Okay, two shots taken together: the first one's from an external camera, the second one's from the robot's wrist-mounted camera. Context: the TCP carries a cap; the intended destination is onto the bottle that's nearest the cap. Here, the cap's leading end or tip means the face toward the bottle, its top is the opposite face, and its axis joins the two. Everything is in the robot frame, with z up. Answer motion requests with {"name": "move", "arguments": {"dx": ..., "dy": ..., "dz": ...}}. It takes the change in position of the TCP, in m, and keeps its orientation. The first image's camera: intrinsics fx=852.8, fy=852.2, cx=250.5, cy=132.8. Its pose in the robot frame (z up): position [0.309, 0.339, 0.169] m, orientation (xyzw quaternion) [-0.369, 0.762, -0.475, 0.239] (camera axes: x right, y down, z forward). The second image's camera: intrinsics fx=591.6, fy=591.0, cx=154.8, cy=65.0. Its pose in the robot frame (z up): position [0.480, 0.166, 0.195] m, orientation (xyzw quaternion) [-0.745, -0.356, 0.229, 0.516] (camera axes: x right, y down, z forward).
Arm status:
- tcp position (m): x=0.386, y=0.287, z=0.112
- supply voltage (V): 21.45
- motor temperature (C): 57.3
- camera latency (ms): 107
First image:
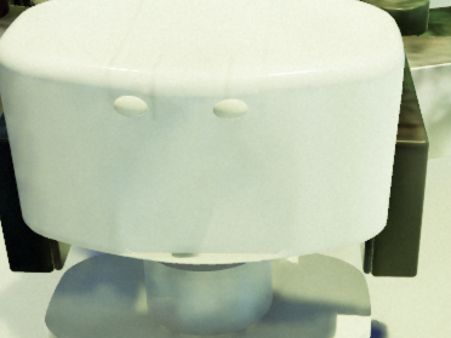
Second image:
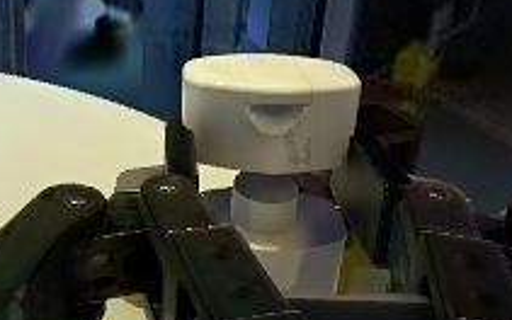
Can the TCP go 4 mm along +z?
{"name": "move", "arguments": {"dx": 0.000, "dy": 0.000, "dz": 0.004}}
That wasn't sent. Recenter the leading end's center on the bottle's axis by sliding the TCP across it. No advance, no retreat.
{"name": "move", "arguments": {"dx": 0.004, "dy": -0.002, "dz": 0.000}}
